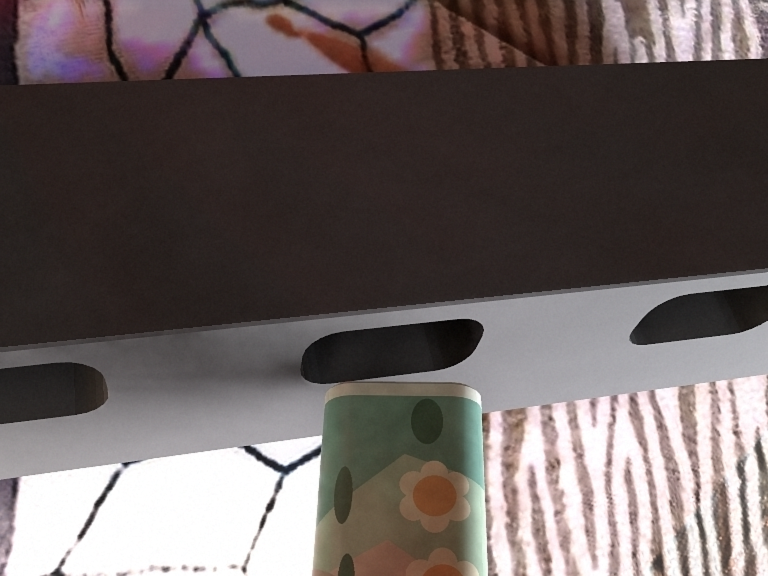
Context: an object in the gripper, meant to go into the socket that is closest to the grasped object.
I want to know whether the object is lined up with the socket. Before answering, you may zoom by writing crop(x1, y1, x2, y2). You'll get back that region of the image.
crop(210, 156, 630, 576)
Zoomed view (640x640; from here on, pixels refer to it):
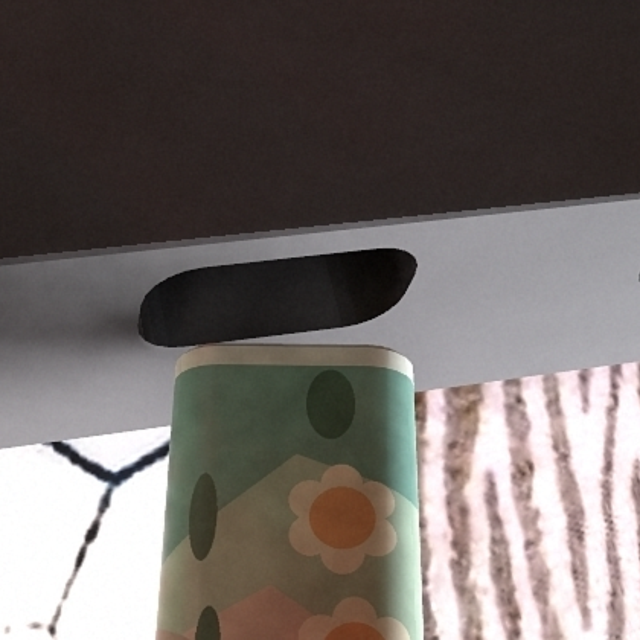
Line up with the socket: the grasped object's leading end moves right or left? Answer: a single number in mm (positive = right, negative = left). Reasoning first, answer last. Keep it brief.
Leading end at [294, 368], socket at [278, 299]
Gap along the axis ≈ 7.8 mm
Pushed straight in, it lands at [277, 300]
Its miss has a component of 0.3 px left
Scale that way ≈ 9.73 px/mm
Offset = 0.3 / 9.73 = 0.0 mm
Answer: 0.0
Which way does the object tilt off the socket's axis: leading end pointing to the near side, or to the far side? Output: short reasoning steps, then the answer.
If it were straight, the object would be seen about 68° from end-on
It's seen about 63° from end-on
Its back end leans 68 - 63 = 5° to the near side, so its leading end points to the far side
Answer: far side
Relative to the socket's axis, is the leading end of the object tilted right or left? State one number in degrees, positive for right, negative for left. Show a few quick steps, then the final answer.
Leading end at [294, 368]
20 mm back along its center line: [290, 564]
If it were straight, that would be at [341, 565]
The difference has a component of 48.6 px left
At about 10.9 px/mm, that's 48.6 / 10.9 = 4.5 mm
Its back end leans asin(4.5 / 20) = 13° that way, so its leading end points right
Answer: 13
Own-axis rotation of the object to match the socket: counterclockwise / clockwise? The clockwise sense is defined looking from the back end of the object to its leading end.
clockwise
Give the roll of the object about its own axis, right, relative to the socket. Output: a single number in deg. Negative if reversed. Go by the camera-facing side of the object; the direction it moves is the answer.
-11
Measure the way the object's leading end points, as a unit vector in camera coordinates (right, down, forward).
[0.03, -0.82, 0.57]
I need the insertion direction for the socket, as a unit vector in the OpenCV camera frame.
[-0.20, -0.84, 0.50]
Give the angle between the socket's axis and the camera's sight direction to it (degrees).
65 degrees
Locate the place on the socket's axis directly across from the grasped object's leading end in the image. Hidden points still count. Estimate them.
[294, 368]
